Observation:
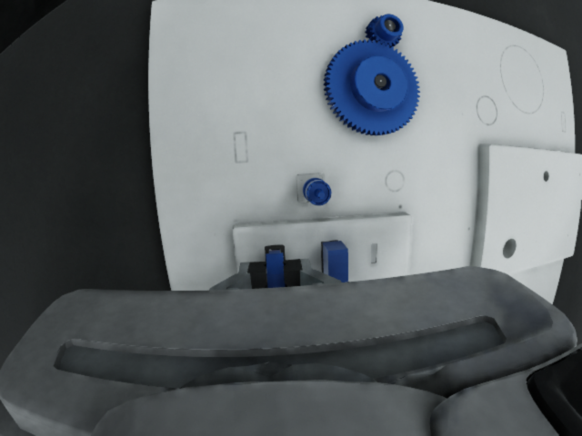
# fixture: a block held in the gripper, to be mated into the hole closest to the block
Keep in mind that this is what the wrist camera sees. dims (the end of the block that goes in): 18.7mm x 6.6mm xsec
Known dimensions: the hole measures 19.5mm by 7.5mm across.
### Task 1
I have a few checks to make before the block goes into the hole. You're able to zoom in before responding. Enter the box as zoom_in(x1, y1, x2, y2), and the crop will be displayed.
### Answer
zoom_in(220, 210, 320, 310)
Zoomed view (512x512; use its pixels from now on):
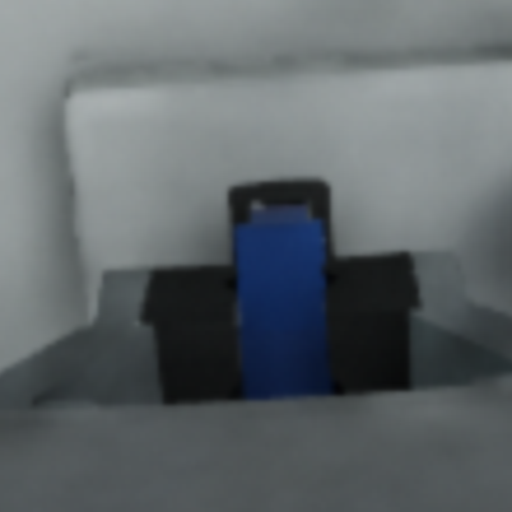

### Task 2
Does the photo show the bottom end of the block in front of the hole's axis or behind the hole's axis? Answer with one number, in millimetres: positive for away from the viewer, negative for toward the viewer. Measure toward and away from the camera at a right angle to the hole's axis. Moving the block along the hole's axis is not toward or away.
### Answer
-1.6

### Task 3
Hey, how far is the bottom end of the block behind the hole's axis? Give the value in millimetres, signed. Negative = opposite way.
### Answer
-1.6

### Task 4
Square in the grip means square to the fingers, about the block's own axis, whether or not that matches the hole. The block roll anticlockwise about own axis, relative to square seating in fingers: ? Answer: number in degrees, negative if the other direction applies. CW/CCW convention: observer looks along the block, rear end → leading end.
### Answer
0
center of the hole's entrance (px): [284, 275]
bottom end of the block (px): [284, 279]
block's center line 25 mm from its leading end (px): [286, 367]
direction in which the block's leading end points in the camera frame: [-0.06, -0.21, 0.97]
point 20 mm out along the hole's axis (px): [289, 340]
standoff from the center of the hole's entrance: 5.5 mm
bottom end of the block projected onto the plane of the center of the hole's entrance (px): [283, 263]
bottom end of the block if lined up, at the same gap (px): [285, 292]
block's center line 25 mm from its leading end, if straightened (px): [290, 367]
